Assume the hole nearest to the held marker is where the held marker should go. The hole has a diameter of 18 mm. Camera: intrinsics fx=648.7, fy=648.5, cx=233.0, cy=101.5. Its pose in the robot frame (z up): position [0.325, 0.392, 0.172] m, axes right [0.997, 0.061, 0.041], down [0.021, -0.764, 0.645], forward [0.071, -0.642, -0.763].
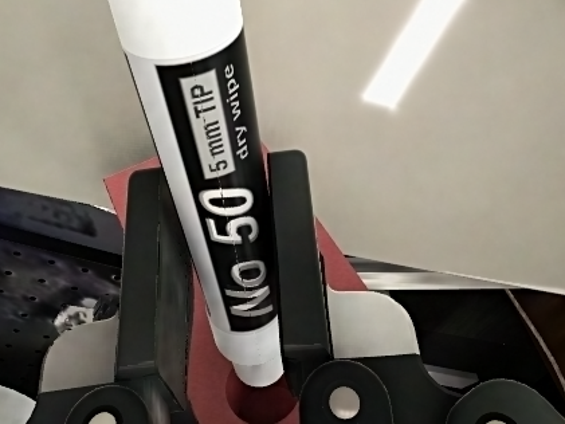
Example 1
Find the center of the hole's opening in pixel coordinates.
[262, 386]

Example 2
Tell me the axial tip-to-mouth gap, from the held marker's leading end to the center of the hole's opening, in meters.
0.011 m

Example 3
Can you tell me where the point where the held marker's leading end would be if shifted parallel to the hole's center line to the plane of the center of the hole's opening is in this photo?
[265, 383]

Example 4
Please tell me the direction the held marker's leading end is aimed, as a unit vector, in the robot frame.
[0.21, -0.97, 0.07]

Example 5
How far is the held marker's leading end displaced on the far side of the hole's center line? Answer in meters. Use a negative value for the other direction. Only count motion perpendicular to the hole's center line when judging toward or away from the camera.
0.001

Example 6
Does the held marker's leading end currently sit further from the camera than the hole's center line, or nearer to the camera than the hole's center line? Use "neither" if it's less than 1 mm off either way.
neither

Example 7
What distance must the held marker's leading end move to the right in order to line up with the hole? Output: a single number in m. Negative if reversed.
-0.001

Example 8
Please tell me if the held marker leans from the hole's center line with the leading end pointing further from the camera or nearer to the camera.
Nearer

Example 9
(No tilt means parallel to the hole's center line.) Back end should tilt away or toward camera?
toward

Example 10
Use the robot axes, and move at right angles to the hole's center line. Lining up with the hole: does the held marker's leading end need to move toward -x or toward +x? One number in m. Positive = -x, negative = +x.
0.001

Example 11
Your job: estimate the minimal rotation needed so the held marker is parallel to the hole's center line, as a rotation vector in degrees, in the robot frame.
[4, 1, 0]
